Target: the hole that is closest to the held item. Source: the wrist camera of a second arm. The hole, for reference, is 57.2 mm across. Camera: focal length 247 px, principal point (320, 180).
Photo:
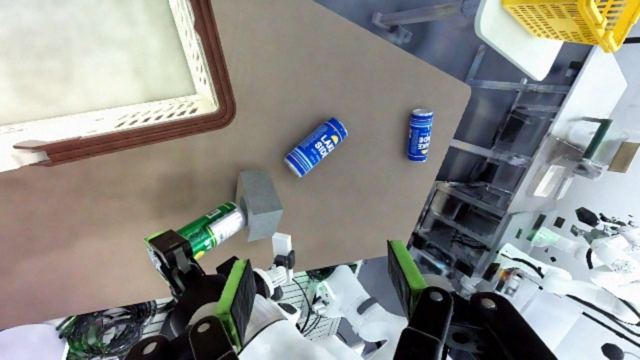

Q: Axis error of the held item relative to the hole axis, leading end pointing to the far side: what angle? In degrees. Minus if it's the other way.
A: 18

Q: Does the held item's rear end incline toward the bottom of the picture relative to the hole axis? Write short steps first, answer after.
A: Leading end at (236, 213)
50 mm back along its center line: (211, 229)
If it were straight, that would be at (205, 219)
The difference has a component of 10.8 px toward the bottom of the picture
At about 0.61 px/mm, that's 10.8 / 0.61 = 17.7 mm
Its rear end leans asin(17.7 / 50) = 21° that way, so its leading end points toward the top of the picture
Answer: Yes

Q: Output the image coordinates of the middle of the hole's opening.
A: (243, 211)

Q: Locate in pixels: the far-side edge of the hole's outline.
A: (240, 211)

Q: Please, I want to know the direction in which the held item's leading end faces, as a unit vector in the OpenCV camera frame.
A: [0.56, -0.41, 0.72]

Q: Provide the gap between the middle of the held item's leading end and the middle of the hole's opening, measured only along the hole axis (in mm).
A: 12.9 mm

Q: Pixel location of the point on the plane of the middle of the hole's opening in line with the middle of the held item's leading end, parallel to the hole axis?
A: (243, 212)
